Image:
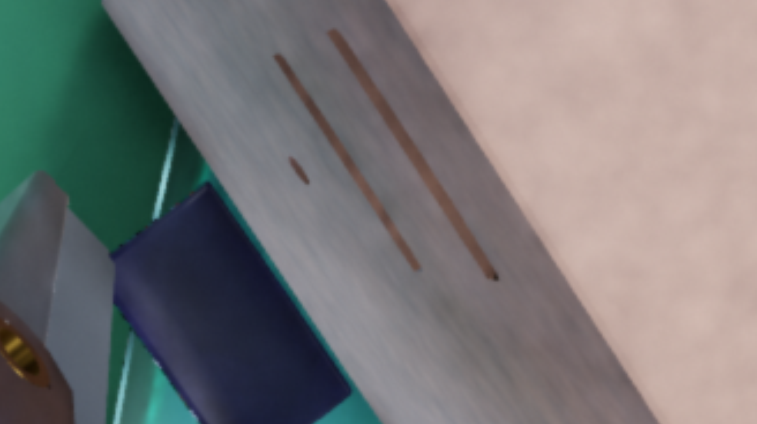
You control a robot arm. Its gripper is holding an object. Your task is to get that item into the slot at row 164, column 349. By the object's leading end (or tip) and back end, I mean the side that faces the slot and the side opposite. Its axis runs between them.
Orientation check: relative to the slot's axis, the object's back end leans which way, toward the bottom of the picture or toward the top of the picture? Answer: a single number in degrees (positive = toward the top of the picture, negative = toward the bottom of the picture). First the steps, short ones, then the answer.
Leading end at [282, 287]
10 mm back along its center line: [205, 344]
If it were straight, that would be at [203, 341]
The difference has a component of 2.9 px toward the bottom of the picture
At about 9.54 px/mm, that's 2.9 / 9.54 = 0.3 mm
Its back end leans asin(0.3 / 10) = 2° that way, so its leading end points toward the top of the picture
Final answer: -2

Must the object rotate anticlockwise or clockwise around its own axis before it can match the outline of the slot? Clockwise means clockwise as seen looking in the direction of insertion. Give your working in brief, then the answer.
Across its leading end, its midline runs from [209, 181] to [352, 391]
Matched to the slot, that would run from [206, 181] to [356, 393]
So it's rolled about 5° clockwise
Final answer: anticlockwise

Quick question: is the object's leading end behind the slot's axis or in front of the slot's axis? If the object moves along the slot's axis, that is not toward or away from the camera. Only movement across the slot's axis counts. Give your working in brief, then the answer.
Leading end at [282, 287], slot at [349, 164]
Gap along the axis ≈ 15.2 mm
Pushed straight in, it lands at [402, 205]
Its miss has a component of 19.0 px toward the viewer
Scale that way ≈ 2.34 px/mm
Offset = 19.0 / 2.34 = 8.1 mm
Final answer: in front

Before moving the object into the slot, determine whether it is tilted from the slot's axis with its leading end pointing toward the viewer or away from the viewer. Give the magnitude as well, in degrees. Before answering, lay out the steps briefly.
If it were straight, the object would be seen about 80° from end-on
It's seen about 80° from end-on
Its back end leans 80 - 80 = 0°
Final answer: 0°

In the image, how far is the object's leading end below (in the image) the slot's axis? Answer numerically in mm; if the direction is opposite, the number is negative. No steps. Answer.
6.9
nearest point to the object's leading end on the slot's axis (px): [235, 242]
